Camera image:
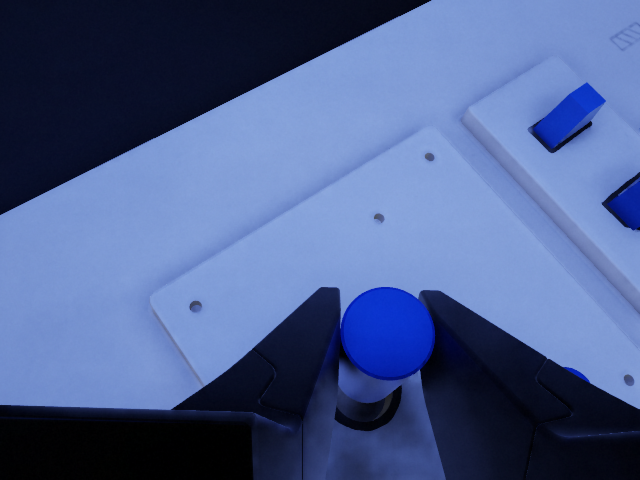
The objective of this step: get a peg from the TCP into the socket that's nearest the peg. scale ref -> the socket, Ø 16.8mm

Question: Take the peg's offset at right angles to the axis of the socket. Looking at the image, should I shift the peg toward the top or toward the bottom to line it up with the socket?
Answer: Shift it toward the bottom of the image.
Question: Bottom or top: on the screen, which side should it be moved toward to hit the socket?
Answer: bottom
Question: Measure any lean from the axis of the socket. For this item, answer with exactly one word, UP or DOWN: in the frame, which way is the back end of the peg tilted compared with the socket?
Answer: DOWN
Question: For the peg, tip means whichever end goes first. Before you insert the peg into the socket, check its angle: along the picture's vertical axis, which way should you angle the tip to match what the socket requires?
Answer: Down
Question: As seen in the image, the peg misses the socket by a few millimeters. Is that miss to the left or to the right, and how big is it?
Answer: To the left, 1.2 mm
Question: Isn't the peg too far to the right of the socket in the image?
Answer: No
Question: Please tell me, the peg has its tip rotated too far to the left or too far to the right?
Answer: Too far to the right.
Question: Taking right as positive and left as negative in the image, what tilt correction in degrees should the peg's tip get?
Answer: -9°
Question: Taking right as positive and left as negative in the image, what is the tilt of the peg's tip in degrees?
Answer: 9°
